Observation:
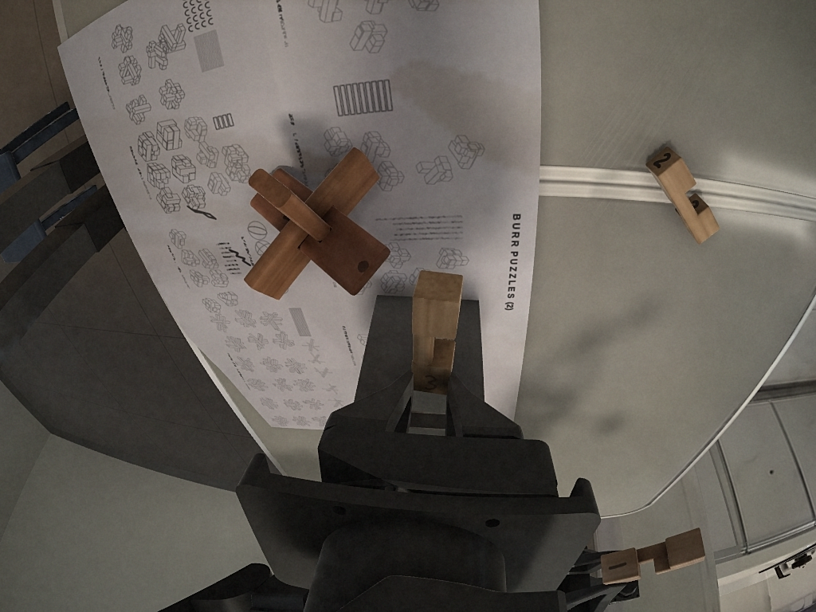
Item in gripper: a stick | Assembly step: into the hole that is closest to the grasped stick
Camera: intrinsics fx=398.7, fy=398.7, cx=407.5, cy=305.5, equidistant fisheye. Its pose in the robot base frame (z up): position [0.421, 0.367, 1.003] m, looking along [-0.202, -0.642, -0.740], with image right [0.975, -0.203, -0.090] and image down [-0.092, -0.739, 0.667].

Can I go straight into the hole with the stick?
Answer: No. Twist the stick 6 deg counterclockwise, as seen from its back end. Then slide it straight in.
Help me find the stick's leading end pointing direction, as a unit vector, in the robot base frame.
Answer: [-0.21, -0.98, 0.00]
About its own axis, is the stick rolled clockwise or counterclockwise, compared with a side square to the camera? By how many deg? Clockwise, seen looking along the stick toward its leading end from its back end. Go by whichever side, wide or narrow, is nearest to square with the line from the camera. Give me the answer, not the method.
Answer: clockwise, 5 deg
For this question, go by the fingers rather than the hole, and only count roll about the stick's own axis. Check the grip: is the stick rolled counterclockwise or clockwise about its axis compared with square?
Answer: clockwise
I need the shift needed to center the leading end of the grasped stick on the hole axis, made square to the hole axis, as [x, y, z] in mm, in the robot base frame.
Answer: [-0.4, 0.1, -0.4]
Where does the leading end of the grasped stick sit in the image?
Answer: (432, 379)
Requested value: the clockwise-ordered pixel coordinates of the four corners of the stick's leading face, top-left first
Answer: (417, 362), (452, 367), (447, 396), (410, 390)
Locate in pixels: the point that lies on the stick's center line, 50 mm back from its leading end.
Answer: (437, 306)
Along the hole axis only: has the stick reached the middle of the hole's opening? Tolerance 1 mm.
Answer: no
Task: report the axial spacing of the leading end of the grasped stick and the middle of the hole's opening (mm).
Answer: 15.1 mm
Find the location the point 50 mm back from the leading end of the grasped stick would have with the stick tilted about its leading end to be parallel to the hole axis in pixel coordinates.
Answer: (436, 306)
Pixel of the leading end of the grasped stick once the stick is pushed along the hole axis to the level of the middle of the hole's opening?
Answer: (431, 396)
